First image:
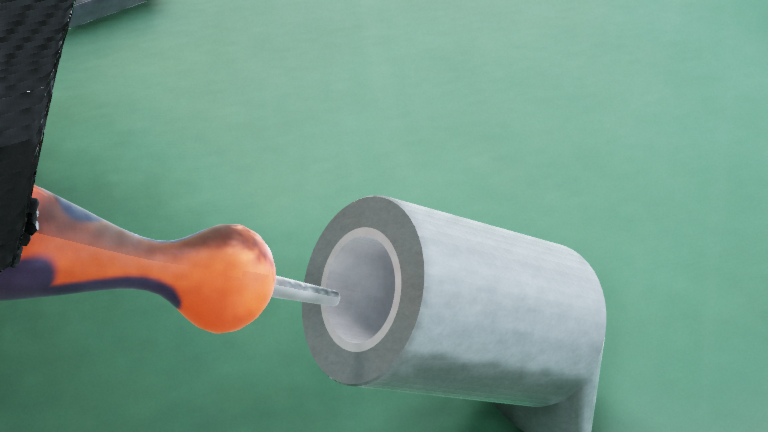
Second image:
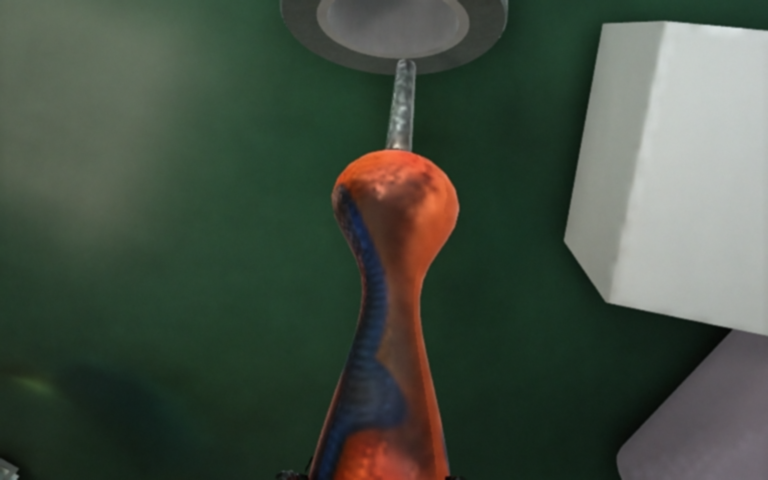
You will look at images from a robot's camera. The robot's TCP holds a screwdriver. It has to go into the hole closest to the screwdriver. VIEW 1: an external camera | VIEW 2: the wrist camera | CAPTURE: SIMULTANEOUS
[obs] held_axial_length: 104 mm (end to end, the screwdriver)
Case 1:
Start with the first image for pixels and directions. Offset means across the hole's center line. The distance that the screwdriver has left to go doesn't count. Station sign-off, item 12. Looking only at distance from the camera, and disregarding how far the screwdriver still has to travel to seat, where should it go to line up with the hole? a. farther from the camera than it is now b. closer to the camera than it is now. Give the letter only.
a
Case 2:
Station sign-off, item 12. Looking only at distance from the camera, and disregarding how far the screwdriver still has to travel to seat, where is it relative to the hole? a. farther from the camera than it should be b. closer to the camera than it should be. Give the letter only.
b
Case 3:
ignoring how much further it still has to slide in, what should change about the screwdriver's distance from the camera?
make it farther
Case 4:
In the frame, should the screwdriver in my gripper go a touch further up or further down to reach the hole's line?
up
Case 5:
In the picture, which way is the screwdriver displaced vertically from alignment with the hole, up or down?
Down
